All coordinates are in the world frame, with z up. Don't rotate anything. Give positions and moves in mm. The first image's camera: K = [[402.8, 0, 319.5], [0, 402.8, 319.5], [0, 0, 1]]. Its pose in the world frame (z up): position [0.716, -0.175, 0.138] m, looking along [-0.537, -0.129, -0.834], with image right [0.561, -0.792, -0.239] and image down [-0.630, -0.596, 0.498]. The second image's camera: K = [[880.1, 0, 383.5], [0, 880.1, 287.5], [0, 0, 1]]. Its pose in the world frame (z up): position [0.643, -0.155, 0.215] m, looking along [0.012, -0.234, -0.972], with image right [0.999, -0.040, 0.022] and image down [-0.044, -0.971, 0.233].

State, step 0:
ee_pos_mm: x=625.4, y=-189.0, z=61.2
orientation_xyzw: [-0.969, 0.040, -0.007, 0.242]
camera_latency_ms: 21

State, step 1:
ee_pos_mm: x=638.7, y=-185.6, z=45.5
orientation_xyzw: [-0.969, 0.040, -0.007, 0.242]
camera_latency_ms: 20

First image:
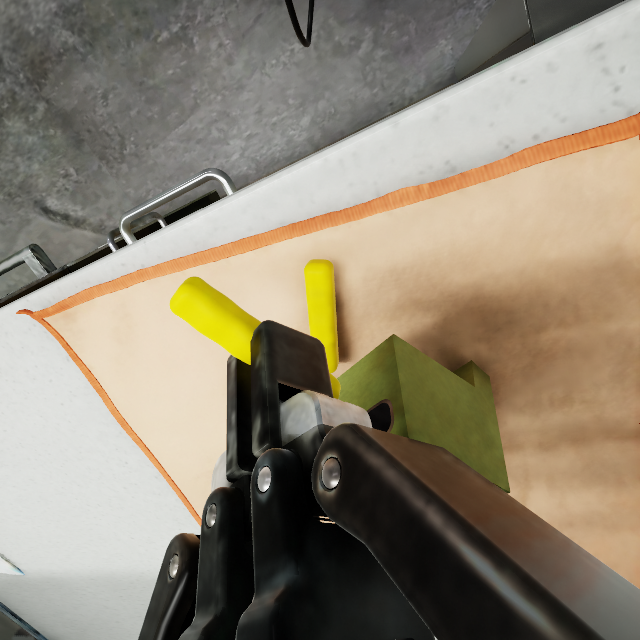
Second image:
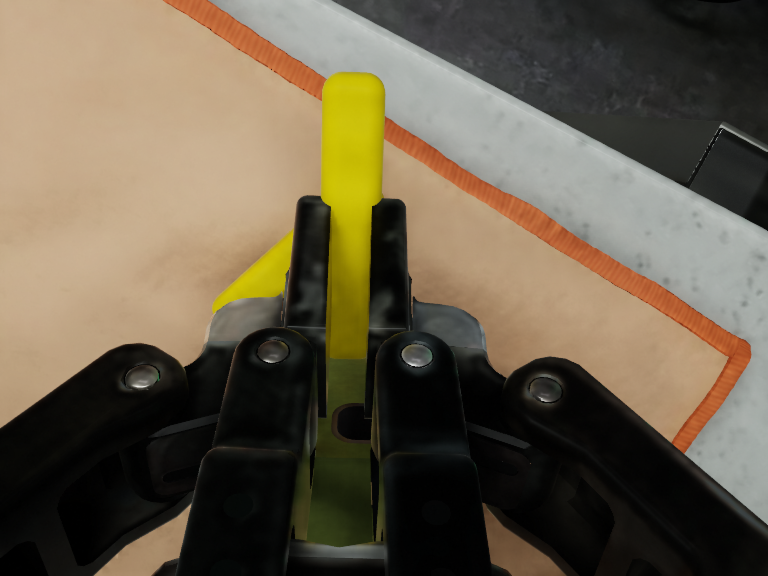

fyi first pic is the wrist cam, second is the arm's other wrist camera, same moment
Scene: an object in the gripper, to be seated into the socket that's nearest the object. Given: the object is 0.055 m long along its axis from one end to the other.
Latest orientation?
[-0.969, 0.040, -0.007, 0.242]

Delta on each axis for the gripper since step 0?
x=13.3, y=3.4, z=-15.7

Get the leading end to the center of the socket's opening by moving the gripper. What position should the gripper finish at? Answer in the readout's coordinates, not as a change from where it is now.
x=641.9, y=-200.1, z=45.8
